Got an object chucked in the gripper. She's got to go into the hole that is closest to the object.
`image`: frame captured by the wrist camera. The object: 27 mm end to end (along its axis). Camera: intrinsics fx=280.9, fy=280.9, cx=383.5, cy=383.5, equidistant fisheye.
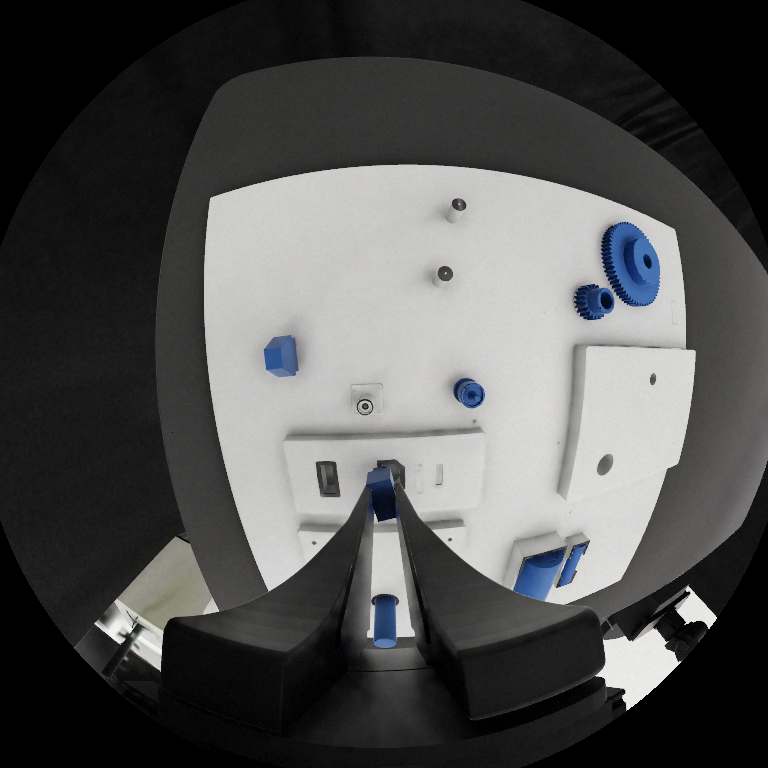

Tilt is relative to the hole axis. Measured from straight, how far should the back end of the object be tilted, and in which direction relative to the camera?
6.6°, away from the camera
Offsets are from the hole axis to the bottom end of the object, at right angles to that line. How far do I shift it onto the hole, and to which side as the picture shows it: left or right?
4.3 mm to the right
